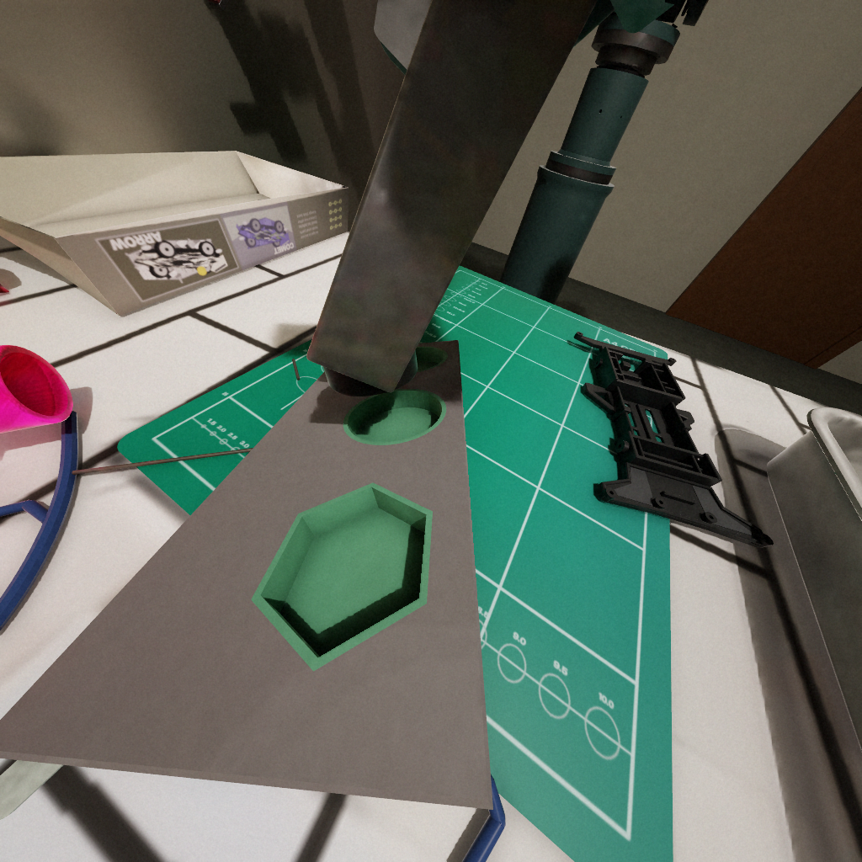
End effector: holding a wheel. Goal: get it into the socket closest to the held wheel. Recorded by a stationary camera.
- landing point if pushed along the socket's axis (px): (384, 414)
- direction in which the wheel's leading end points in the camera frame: [0.10, 0.82, 0.57]
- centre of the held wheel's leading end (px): (374, 376)
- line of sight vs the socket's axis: 60°
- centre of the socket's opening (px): (395, 412)

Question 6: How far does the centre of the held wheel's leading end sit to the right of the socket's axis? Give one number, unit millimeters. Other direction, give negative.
-3.4
